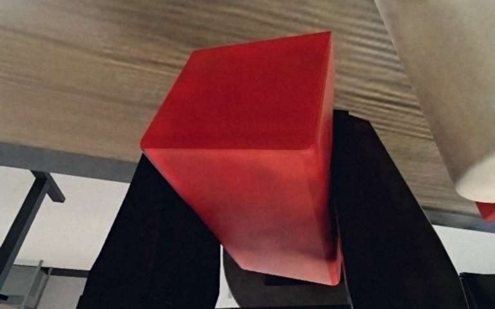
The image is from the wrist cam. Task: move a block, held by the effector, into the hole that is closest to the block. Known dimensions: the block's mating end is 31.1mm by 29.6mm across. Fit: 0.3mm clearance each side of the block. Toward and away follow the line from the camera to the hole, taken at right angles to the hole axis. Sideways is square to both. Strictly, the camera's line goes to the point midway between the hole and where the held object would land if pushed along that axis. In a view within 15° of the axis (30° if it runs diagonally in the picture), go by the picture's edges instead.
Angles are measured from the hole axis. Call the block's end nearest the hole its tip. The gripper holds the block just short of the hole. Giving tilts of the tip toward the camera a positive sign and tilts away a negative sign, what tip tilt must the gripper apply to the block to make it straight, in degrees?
-5.3°

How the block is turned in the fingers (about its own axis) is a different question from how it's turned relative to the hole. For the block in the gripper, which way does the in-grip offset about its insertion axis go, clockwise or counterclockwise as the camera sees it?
clockwise

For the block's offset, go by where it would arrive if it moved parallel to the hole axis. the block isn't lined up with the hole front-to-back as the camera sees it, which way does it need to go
back, away from the camera

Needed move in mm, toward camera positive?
-3.9 mm

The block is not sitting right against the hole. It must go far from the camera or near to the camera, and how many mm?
Far from the camera, by 3.9 mm.

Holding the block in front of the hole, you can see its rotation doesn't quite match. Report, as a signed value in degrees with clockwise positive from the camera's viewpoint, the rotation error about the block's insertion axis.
+12.6 degrees

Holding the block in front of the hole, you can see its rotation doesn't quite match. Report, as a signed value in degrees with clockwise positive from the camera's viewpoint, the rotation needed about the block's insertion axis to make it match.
-12.6 degrees

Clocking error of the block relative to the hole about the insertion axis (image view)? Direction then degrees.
CW 12.6 deg
